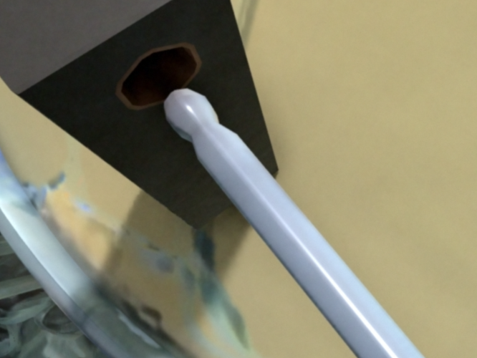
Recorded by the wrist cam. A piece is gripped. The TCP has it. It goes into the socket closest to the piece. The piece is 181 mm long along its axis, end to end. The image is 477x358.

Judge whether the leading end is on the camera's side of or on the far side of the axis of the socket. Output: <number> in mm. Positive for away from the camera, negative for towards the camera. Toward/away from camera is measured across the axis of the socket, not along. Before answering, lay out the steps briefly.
Leading end at (179,101), socket at (160,77)
Gap along the axis ≈ 2.5 mm
Pushed straight in, it lands at (169,88)
Its miss has a component of 14.0 px away from the camera
Scale that way ≈ 3.75 px/mm
Offset = 14.0 / 3.75 = 3.7 mm
Answer: 3.7
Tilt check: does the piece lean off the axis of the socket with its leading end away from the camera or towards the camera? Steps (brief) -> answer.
If it were straight, the piece would be seen about 63° from end-on
It's seen about 52° from end-on
Its rear end leans 63 - 52 = 11° towards the camera, so its leading end points away from the camera
Answer: away
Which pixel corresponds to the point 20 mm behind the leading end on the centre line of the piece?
(258,196)
